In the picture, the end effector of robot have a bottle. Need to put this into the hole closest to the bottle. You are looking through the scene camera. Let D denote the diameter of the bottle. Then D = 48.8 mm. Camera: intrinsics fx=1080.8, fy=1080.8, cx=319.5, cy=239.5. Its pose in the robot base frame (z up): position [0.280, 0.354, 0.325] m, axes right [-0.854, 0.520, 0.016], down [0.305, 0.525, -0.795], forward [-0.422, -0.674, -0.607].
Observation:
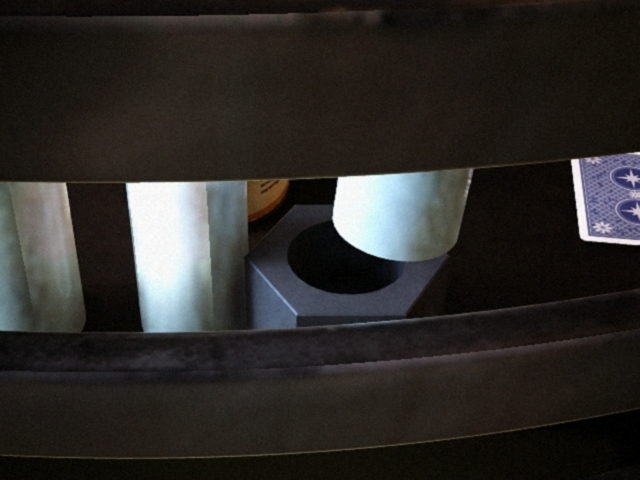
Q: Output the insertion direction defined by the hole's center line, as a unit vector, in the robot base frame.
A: [0.00, 0.00, -1.00]
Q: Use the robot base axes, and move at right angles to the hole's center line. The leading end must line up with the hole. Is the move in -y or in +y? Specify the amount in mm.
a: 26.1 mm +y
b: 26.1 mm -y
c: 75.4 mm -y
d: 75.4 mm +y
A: b
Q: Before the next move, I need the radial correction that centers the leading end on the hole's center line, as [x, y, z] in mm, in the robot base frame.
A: [4.2, -26.1, 0.0]
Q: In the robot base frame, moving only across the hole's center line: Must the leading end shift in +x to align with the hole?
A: Yes
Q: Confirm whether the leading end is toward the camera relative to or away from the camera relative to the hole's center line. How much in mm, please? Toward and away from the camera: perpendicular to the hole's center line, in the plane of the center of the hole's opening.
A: Toward, 18.8 mm
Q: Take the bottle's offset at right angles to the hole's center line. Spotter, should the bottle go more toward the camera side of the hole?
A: No
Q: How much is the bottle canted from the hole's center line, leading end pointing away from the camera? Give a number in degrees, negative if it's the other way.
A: -3
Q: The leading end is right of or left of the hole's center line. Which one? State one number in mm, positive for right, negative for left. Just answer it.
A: 18.5
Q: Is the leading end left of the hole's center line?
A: No
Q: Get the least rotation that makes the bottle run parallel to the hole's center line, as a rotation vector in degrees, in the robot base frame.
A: [1, 6, 0]
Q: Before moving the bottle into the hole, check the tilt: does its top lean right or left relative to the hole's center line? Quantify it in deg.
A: Right, 6°
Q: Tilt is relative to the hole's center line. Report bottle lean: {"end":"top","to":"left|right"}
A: {"end":"top","to":"right"}
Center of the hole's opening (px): (347, 255)
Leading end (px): (395, 223)
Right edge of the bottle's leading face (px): (458, 232)
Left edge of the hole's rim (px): (287, 252)
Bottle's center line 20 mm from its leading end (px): (404, 179)
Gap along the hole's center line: 31.7 mm
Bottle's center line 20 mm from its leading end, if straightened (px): (398, 180)
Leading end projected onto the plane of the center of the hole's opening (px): (390, 286)
